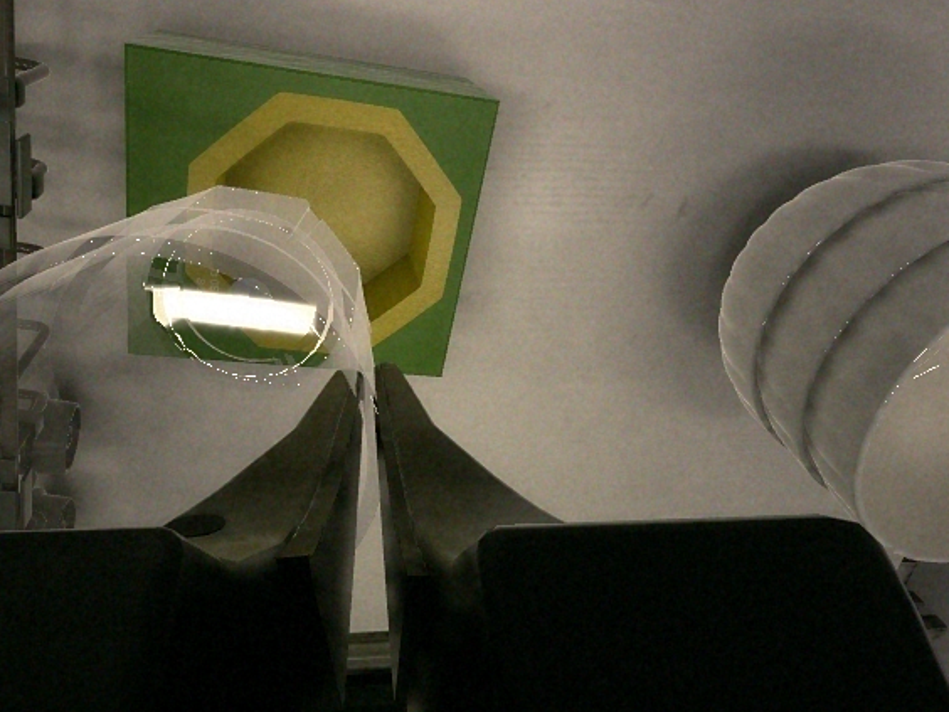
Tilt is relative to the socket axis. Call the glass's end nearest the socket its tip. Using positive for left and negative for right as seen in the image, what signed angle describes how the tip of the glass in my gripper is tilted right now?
-7.4°
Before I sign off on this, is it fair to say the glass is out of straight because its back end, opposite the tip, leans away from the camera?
No
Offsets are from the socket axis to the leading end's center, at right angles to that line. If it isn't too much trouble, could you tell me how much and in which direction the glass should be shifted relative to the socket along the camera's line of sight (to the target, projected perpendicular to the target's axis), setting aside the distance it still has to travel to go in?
13.5 mm toward the camera
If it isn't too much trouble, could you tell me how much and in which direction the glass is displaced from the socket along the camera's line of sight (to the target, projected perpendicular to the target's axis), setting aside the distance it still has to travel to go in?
13.5 mm away from the camera
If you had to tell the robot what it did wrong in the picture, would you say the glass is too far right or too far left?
I'd say it's too far left.
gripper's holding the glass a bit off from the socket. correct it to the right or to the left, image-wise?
to the right
